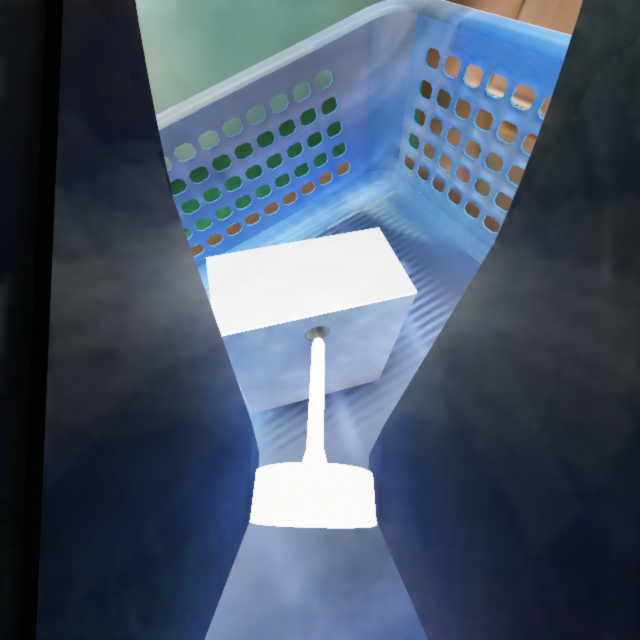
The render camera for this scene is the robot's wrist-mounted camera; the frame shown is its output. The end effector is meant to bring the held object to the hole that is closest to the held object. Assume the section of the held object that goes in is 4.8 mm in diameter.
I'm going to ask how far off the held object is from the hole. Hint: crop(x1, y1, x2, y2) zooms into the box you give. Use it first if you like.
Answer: crop(270, 280, 400, 410)
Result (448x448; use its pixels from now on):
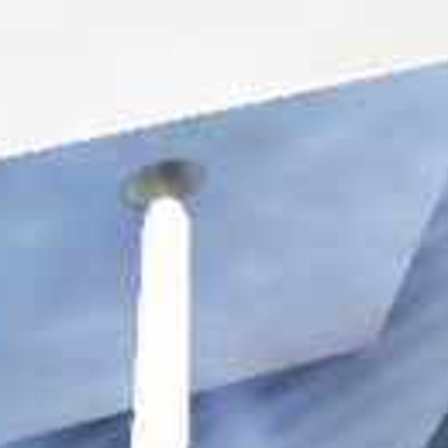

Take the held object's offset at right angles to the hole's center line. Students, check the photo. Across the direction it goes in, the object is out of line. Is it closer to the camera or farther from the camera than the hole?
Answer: Farther

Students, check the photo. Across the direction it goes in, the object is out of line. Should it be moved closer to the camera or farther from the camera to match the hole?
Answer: Closer

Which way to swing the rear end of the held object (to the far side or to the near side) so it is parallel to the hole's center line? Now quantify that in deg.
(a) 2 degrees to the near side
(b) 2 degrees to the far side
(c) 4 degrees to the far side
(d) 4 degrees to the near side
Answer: c

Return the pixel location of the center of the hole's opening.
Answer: (163, 184)

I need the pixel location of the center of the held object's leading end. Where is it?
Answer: (166, 206)

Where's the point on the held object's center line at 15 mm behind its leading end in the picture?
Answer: (162, 335)

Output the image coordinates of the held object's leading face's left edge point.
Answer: (147, 208)

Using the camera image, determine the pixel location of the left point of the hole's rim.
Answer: (126, 196)

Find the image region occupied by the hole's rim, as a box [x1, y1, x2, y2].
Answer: [125, 161, 201, 206]

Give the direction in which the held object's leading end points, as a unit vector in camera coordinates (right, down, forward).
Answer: [0.02, -0.81, 0.58]

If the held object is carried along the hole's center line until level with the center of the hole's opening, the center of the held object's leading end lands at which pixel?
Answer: (165, 201)

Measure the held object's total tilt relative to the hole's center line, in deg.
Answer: 17
